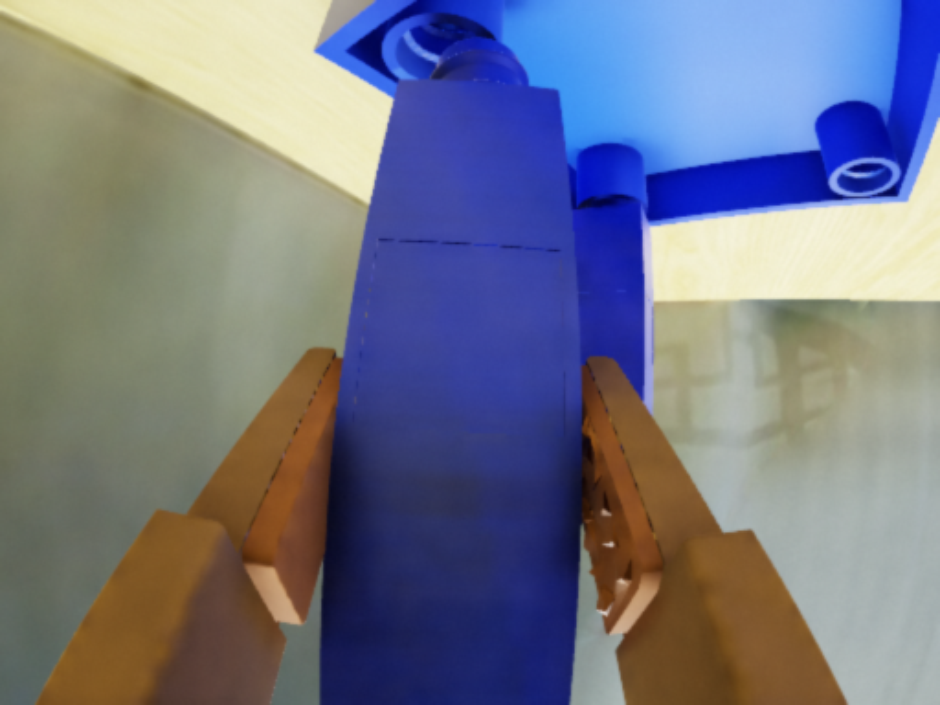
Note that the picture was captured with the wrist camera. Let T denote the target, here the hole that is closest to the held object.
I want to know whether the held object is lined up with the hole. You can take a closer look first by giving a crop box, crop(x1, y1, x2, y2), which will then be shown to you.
crop(240, 0, 800, 560)
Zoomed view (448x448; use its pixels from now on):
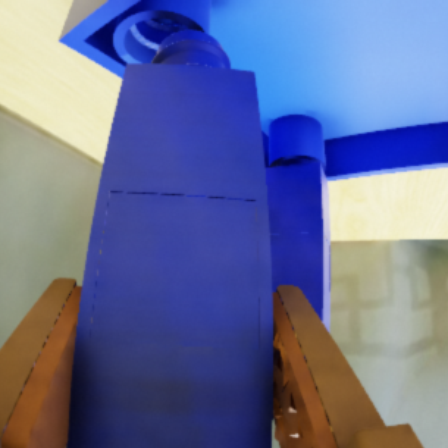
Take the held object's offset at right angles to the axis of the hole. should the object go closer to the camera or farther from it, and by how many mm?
farther from the camera, 6.2 mm
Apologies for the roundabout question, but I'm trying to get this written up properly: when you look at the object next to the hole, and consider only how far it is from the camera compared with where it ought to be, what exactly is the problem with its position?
It's too close to the camera
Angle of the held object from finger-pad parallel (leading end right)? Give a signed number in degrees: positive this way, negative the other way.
1
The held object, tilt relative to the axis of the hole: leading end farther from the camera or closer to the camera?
Farther
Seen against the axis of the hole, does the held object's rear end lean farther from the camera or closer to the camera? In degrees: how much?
12° closer
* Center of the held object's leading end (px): (190, 55)
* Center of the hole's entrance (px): (160, 44)
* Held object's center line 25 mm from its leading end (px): (187, 109)
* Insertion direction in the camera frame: [0.07, -0.99, 0.12]
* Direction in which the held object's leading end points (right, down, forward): [0.05, -0.94, 0.33]
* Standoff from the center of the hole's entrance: 9.7 mm
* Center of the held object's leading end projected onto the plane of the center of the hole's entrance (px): (192, 34)
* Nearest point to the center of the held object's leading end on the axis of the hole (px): (157, 65)
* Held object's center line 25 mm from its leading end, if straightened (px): (185, 122)
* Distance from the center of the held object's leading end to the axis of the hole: 11.5 mm
